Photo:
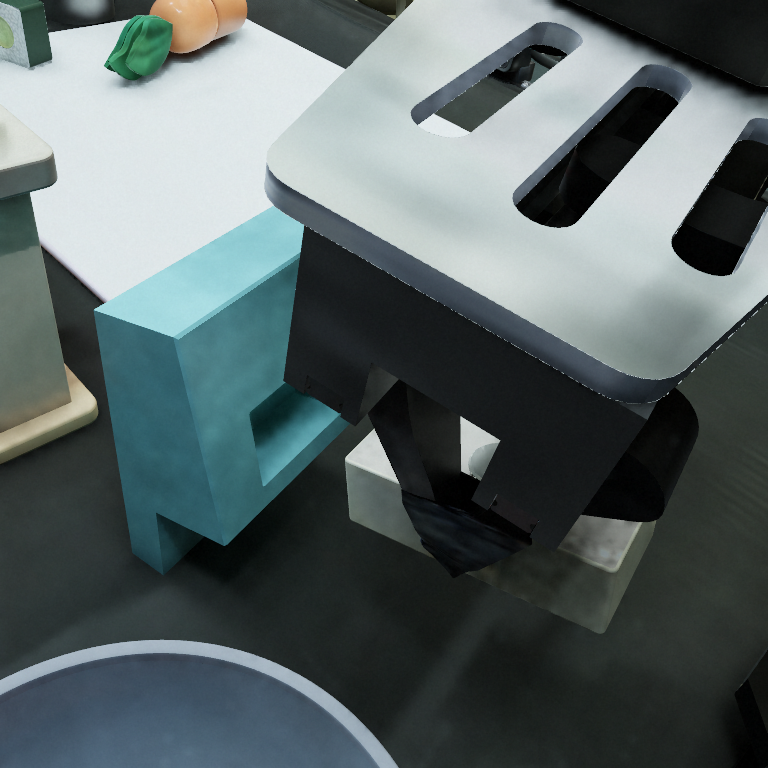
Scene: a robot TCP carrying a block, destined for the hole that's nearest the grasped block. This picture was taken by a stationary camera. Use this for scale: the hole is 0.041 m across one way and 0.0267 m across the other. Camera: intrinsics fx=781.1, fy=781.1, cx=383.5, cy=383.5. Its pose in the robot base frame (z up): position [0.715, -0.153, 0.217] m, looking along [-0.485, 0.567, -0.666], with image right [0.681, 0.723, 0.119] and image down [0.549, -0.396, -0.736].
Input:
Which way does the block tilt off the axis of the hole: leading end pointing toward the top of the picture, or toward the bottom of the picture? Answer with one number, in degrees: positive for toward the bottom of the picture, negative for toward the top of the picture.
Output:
-1.0
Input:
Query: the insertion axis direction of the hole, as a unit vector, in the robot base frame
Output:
[-0.95, -0.24, -0.20]
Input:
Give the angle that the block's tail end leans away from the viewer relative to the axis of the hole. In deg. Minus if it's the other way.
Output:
-0.2
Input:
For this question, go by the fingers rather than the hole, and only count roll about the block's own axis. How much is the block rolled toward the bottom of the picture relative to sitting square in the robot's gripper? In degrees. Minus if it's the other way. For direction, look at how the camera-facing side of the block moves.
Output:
-5.6
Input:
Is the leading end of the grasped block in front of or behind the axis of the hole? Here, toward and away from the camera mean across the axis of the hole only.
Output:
In front
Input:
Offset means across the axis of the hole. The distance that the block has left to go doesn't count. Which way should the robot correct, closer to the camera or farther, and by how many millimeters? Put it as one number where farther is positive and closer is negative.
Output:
+3.5 mm
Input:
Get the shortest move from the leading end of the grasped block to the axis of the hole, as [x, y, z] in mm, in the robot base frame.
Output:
[-1.0, 4.4, -0.6]
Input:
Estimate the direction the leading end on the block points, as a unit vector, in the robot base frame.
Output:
[-0.95, -0.23, -0.19]
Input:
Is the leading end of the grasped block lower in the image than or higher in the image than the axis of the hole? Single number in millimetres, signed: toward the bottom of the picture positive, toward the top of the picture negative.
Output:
+2.8
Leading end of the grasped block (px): (381, 451)
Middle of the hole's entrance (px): (301, 411)
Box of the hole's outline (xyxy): [248, 338, 345, 487]
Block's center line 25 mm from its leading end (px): (464, 484)
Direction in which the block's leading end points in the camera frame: [-0.84, -0.29, 0.46]
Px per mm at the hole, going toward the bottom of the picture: 3.5
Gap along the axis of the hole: 30.4 mm
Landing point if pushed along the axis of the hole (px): (291, 417)
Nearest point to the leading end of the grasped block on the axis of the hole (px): (390, 443)
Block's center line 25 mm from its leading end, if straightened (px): (465, 482)
